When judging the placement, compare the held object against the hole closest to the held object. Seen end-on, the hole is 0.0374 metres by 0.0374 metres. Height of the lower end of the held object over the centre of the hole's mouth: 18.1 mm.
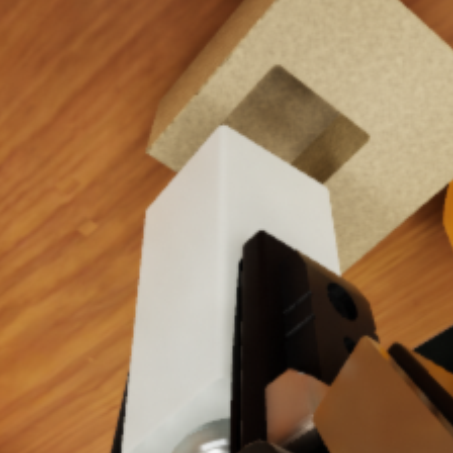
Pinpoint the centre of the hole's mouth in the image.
x=282, y=146

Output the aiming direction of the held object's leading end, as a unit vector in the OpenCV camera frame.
[-0.03, -0.50, 0.87]

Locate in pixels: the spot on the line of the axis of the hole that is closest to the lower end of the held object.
x=289, y=181

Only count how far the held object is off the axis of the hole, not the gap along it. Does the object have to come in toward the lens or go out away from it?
in

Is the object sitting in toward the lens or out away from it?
out

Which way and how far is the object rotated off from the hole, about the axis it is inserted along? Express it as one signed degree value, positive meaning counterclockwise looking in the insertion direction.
+2°

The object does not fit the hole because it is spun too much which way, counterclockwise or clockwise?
counterclockwise

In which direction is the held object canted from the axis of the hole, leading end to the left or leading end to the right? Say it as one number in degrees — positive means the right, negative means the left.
1
